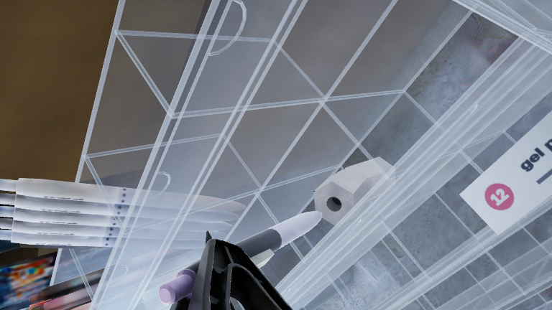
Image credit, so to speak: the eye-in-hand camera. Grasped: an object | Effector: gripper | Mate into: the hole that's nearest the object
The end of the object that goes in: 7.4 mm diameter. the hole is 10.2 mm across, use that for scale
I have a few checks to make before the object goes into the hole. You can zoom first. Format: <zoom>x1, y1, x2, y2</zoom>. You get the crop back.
<zoom>280, 180, 380, 280</zoom>
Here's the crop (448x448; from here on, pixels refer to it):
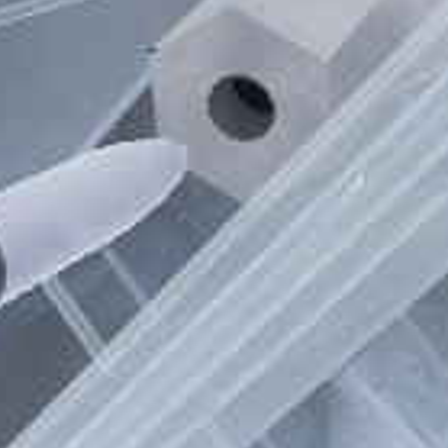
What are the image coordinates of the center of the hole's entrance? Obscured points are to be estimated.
(240, 108)
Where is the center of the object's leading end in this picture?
(178, 153)
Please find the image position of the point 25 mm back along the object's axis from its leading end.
(117, 185)
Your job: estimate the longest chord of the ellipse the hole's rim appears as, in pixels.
73
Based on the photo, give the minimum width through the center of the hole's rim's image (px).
61
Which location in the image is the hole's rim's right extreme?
(275, 114)
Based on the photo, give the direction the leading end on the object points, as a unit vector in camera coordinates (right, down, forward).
[0.41, -0.02, 0.91]
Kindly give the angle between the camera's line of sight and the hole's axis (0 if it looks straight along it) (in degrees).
29
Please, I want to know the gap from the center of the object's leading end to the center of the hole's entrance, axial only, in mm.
13
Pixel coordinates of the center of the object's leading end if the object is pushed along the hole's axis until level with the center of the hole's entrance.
(210, 119)
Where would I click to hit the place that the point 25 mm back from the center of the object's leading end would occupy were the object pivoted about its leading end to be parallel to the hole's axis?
(108, 230)
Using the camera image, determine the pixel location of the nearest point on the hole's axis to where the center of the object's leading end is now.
(210, 142)
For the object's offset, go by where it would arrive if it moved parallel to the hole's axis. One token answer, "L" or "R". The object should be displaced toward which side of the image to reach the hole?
R
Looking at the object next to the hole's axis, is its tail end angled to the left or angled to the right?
right
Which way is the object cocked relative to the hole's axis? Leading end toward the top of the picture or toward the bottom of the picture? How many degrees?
14° down
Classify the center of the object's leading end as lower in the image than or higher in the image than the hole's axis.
lower
